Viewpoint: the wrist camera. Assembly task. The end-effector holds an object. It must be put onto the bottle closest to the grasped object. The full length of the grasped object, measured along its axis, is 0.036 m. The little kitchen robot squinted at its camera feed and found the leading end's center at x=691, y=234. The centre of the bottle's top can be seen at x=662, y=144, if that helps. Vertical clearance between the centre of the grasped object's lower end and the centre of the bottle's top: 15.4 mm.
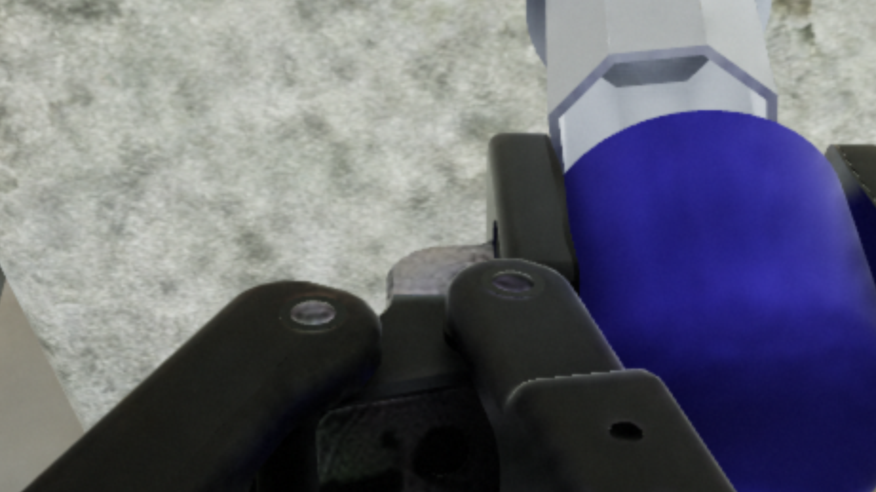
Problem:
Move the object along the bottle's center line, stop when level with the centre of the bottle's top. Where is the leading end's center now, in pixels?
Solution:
x=679, y=157
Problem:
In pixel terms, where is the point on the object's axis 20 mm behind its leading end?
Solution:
x=716, y=353
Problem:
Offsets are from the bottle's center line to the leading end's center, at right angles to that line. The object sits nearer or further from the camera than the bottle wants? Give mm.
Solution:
Further, 2 mm.
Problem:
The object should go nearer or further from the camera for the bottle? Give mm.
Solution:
Nearer, 2 mm.
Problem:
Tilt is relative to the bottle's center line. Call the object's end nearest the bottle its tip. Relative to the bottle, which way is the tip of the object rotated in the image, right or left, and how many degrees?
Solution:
Left, 2.3 degrees
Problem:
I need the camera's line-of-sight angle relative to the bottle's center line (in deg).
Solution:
36.5
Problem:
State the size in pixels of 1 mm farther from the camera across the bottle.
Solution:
6.3
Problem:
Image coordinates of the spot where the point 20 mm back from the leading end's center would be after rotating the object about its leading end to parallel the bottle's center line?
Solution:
x=708, y=353
